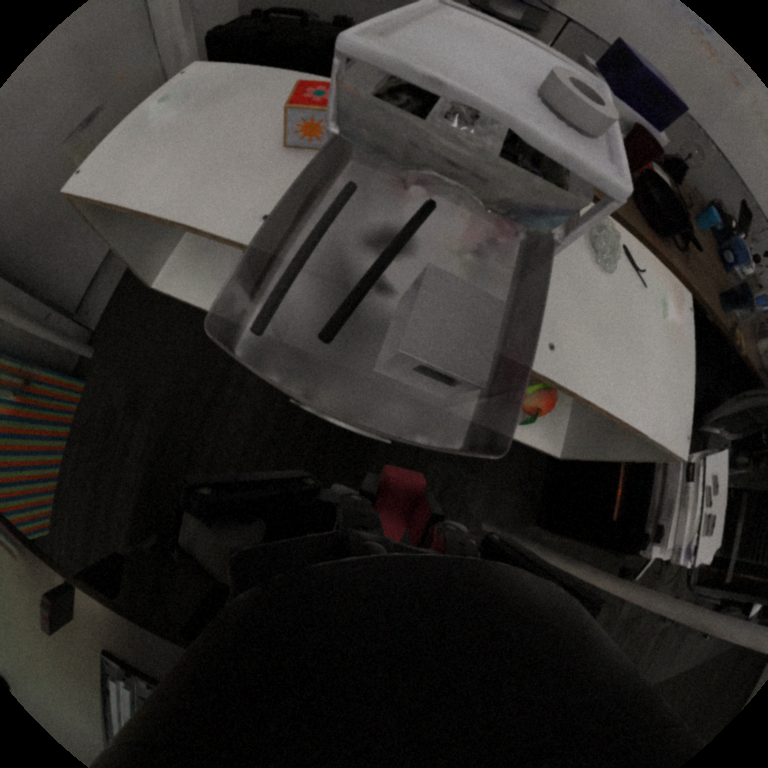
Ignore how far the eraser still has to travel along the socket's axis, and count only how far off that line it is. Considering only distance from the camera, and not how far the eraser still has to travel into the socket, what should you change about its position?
Move it closer to the camera
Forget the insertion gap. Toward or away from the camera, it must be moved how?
Toward the camera
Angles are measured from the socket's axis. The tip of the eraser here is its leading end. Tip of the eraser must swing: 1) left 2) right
1
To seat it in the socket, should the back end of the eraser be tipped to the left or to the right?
right
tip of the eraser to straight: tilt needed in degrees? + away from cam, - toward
+25°
